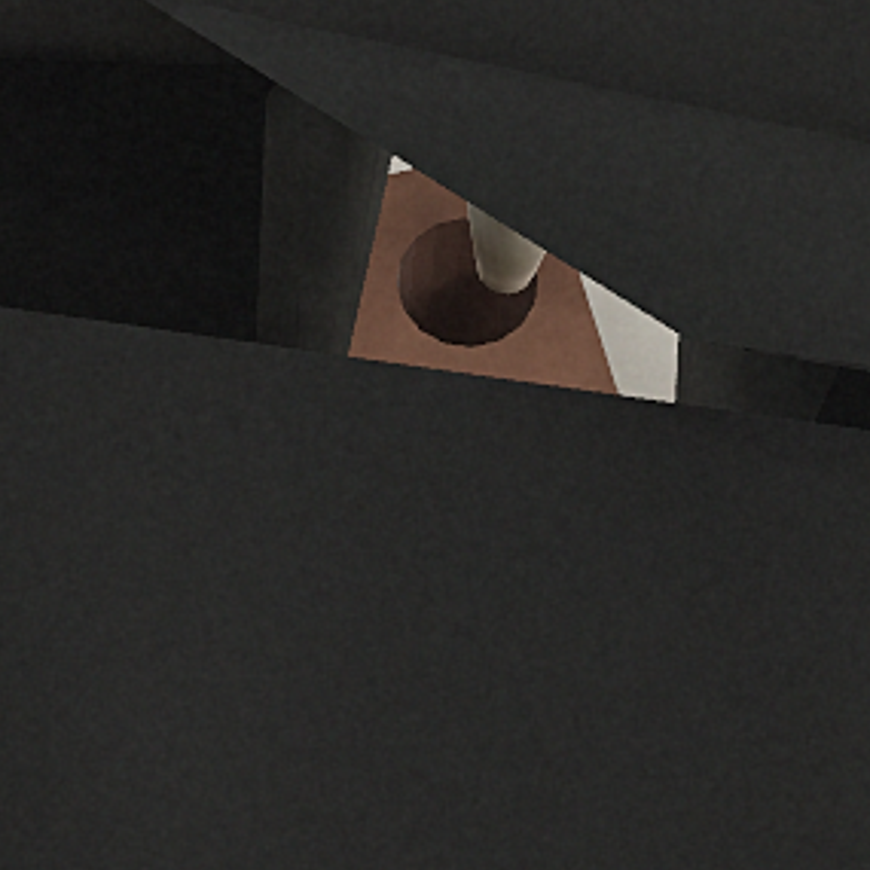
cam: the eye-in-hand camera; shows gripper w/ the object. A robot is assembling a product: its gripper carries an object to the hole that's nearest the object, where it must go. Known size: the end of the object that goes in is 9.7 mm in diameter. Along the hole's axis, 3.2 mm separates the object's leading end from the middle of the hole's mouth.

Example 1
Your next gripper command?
Tilt the object's rear end 5° toward the camera, pivoting on its leading end. Shift the object 0.0033 m left. Then guide it straight in.
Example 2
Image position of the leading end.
(505, 269)
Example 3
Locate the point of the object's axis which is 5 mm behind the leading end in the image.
(510, 237)
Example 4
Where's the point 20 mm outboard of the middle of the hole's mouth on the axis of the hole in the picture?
(481, 167)
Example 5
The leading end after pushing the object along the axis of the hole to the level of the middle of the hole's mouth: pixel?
(502, 286)
